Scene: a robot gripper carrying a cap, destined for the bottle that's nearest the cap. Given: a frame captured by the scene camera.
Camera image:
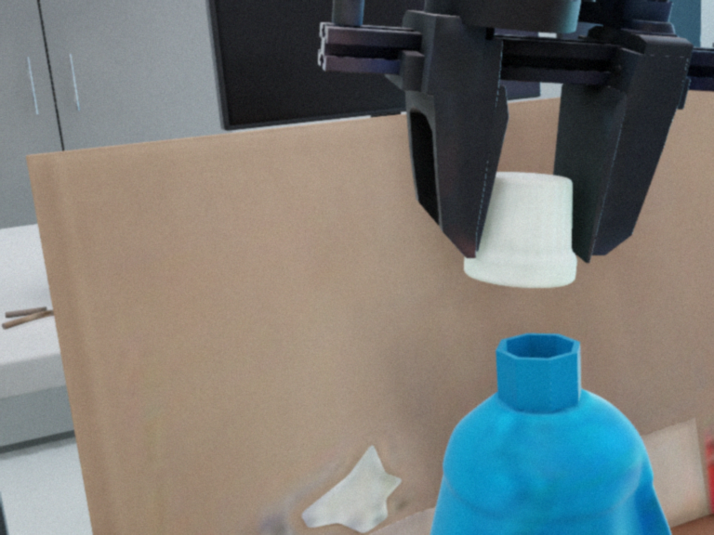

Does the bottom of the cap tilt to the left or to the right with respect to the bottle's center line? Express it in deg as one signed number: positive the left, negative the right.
6.7

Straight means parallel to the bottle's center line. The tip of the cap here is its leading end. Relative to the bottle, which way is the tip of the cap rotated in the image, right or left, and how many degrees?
Left, 6.7 degrees

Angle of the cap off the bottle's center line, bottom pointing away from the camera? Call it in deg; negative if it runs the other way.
-2.7

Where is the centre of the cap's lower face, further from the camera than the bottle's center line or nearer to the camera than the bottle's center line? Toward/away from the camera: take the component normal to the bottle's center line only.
nearer

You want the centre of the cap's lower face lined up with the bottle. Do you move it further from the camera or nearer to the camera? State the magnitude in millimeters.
further, 2.4 mm

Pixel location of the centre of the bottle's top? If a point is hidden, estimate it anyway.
(538,346)

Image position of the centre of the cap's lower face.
(518,276)

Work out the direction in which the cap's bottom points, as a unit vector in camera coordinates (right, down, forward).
[-0.04, 0.98, 0.21]

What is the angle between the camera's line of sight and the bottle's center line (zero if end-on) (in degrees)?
70.6°

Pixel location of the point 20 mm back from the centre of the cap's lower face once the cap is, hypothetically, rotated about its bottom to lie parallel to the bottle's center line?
(515,192)

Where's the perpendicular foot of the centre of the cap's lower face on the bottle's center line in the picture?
(535,273)

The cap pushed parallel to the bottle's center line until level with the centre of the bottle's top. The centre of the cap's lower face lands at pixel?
(521,349)
